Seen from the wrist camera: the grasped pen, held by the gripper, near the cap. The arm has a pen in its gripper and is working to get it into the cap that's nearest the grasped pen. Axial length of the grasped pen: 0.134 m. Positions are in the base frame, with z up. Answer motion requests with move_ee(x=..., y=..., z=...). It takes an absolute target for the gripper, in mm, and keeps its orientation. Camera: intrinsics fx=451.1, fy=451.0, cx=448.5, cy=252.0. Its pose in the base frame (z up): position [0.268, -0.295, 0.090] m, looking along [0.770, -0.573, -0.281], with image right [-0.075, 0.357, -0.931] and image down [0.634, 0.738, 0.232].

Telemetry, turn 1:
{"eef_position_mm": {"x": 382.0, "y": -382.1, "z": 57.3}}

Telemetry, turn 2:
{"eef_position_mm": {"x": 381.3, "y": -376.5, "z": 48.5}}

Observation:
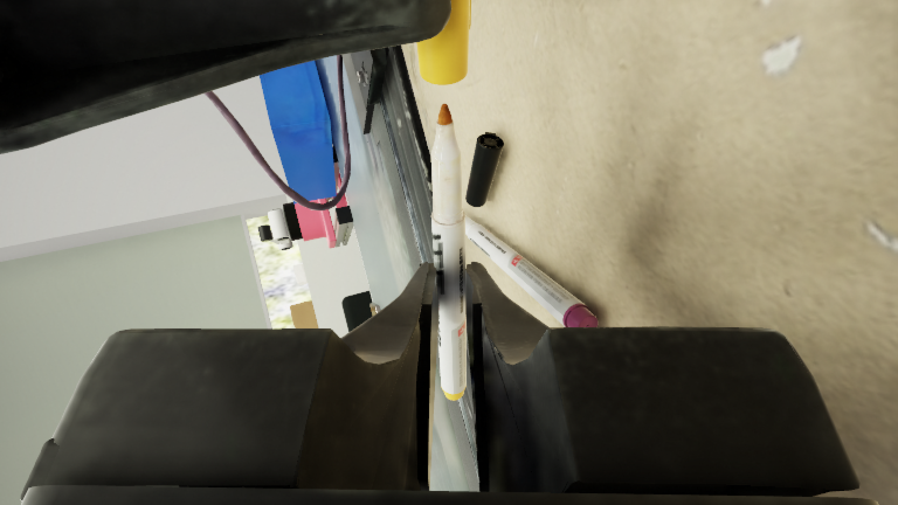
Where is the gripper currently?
{"x": 381.3, "y": -376.5, "z": 48.5}
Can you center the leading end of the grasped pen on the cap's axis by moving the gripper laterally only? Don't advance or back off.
move_ee(x=381.3, y=-376.6, z=48.3)
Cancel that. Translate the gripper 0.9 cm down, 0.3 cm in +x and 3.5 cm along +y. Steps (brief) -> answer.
Now at {"x": 381.3, "y": -376.5, "z": 48.5}
Move by {"x": 3.0, "y": 35.0, "z": -9.0}
x: 381.3 + 3.0 = 384.3
y: -376.5 + 35.0 = -341.5
z: 48.5 - 9.0 = 39.5
Answer: move_ee(x=384.3, y=-341.5, z=39.5)
